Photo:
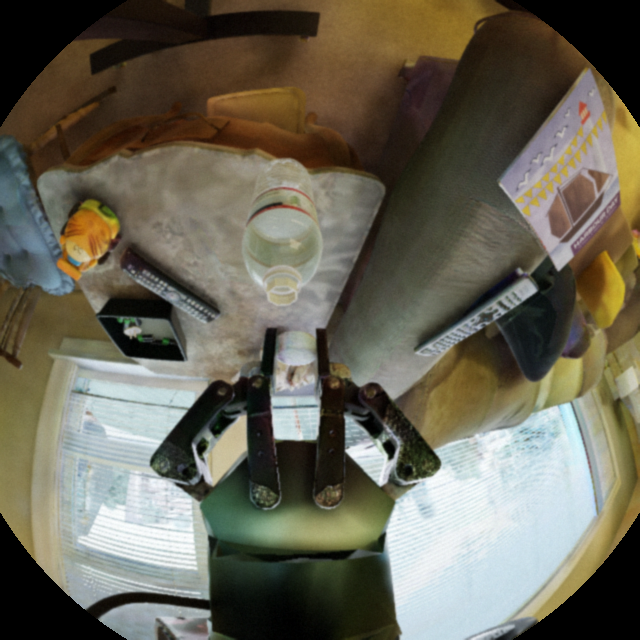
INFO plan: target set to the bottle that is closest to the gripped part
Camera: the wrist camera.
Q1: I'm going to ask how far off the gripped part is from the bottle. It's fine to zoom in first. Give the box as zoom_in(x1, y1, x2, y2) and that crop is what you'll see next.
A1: zoom_in(200, 260, 330, 390)
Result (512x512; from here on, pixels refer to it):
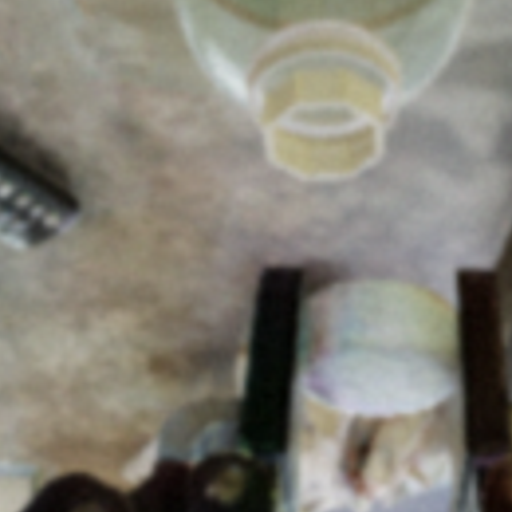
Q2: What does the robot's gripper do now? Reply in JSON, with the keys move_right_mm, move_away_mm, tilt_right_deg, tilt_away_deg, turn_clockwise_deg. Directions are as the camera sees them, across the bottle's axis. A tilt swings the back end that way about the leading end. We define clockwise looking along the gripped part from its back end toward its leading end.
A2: {"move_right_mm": -7.6, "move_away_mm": -10.3, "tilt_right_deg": 4, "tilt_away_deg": -1, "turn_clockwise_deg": 0}
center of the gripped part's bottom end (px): [376, 322]
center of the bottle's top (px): [324, 142]
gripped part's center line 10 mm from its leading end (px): [376, 378]
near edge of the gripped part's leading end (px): [376, 278]
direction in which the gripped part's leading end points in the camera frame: [-0.04, -0.83, 0.56]
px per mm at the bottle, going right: 5.9
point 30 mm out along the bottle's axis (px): [327, 293]
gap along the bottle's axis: 29.4 mm
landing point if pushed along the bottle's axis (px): [369, 179]
